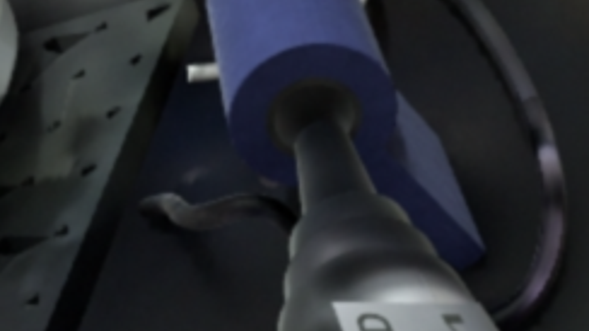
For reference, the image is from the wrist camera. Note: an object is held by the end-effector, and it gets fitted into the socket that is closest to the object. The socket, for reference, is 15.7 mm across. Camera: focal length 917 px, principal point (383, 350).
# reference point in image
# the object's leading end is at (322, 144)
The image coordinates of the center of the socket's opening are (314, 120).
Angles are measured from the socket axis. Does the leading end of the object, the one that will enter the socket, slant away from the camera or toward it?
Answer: away
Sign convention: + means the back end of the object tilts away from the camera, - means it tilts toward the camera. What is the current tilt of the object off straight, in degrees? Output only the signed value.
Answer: -4
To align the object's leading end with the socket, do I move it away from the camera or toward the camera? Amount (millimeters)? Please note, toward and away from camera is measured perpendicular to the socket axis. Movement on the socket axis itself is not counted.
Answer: 4.8 mm away
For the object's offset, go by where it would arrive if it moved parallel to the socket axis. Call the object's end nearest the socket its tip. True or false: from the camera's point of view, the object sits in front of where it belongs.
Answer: True
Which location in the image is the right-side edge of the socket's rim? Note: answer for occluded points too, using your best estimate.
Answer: (353, 109)
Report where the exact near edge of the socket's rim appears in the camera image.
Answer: (305, 86)
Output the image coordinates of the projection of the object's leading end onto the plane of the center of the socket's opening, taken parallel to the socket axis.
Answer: (309, 99)
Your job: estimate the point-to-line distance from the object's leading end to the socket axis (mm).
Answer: 4.8
